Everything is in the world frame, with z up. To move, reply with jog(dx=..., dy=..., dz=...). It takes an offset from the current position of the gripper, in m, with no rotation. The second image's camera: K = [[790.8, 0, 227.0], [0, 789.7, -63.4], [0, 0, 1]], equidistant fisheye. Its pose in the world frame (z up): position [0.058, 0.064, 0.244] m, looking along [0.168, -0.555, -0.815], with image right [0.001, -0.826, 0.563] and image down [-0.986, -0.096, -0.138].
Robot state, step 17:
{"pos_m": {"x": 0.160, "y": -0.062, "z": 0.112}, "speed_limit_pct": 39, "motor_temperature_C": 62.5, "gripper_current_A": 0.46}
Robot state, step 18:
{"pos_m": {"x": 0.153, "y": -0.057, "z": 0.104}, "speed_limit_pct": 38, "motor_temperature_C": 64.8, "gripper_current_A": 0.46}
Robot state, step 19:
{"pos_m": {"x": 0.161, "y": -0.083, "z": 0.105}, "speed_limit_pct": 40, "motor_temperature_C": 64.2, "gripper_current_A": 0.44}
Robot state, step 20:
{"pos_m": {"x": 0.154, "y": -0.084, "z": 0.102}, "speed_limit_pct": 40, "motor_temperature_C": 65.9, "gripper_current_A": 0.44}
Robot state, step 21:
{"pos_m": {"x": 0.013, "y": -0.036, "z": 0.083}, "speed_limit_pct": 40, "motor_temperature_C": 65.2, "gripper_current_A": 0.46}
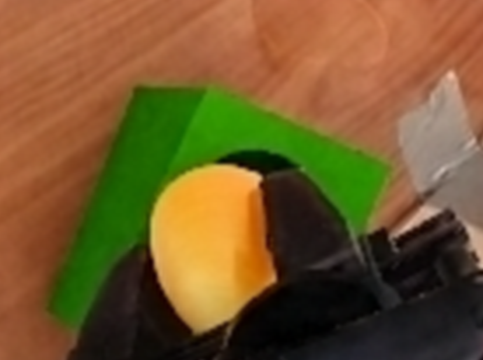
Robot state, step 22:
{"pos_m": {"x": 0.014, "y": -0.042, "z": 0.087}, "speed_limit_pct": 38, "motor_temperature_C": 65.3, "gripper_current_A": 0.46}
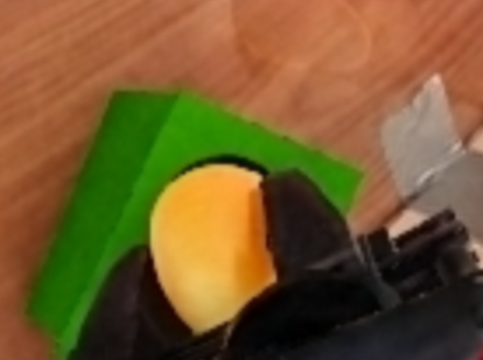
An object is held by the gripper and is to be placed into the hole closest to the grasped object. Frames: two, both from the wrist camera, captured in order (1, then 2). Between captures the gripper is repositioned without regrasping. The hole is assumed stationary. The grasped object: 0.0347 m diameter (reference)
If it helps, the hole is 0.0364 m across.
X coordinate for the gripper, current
0.014

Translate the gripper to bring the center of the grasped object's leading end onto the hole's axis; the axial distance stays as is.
jog(dx=0.000, dy=-0.002, dz=0.001)
